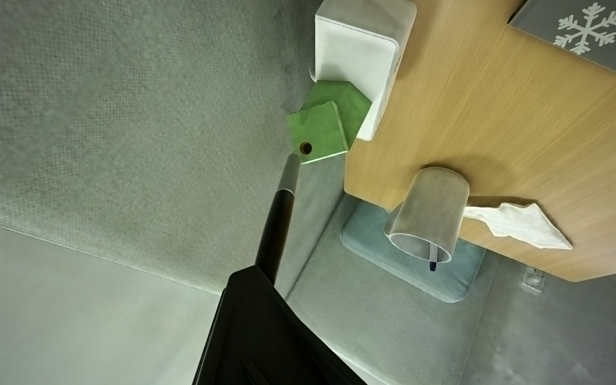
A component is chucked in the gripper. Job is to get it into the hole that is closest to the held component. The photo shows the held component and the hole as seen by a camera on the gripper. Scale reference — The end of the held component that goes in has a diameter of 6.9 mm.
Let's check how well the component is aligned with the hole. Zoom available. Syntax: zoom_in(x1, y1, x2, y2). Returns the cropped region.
zoom_in(260, 110, 360, 210)
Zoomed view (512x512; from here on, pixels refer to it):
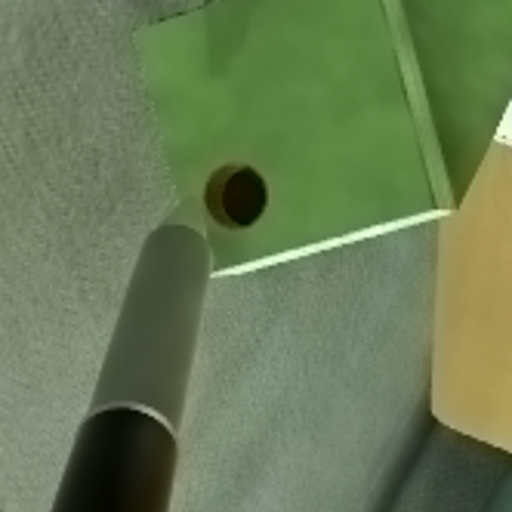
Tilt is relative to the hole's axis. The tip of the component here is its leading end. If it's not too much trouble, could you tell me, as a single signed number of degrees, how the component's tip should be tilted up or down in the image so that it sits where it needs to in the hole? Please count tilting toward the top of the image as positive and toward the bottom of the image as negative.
-25.6°
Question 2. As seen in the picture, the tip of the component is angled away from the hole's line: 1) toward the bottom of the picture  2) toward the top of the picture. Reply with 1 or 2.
2
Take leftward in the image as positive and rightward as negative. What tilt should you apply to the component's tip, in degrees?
-7.6°
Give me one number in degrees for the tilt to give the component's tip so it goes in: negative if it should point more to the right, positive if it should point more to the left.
-7.6°
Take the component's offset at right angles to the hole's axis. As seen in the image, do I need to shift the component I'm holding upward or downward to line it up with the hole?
upward
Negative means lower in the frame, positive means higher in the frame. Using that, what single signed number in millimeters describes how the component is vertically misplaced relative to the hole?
-1 mm
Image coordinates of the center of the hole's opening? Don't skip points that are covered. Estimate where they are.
[235, 196]
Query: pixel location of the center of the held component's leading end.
[191, 200]
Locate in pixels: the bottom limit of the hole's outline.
[235, 227]
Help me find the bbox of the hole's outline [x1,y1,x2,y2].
[205, 164, 265, 227]
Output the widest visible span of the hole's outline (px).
63 px
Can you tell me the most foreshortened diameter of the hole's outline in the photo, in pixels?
60 px
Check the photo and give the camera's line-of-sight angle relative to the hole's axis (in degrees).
14.0°
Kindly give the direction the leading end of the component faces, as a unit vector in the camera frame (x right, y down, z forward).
[0.08, -0.53, 0.84]
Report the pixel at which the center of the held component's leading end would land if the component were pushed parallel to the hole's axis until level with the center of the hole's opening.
[219, 203]
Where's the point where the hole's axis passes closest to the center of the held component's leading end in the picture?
[208, 193]
